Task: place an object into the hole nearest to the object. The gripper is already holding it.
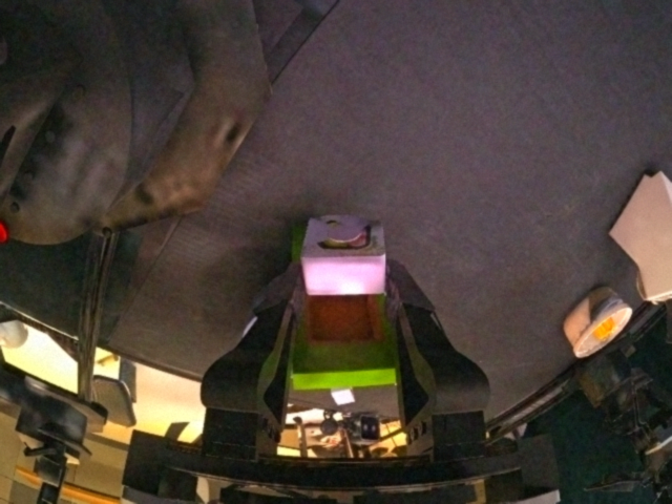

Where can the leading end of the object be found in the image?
(346, 269)
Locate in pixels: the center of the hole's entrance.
(342, 311)
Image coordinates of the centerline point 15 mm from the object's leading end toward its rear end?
(344, 245)
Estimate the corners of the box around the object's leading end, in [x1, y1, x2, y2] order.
[306, 247, 384, 295]
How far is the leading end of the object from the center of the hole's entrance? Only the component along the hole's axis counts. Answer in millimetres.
33.1 mm
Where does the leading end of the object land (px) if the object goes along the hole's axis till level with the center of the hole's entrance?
(341, 311)
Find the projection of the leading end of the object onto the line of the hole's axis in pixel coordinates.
(347, 269)
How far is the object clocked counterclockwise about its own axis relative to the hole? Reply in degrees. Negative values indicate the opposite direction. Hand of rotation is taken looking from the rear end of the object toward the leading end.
-9
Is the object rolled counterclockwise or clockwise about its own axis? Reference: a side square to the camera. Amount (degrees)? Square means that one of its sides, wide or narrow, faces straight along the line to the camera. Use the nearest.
5 degrees clockwise
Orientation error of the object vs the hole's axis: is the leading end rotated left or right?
Right
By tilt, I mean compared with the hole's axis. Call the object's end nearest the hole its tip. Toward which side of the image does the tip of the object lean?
Right
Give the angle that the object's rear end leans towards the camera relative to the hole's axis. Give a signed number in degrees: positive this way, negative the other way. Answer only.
-3
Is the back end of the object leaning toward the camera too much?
No
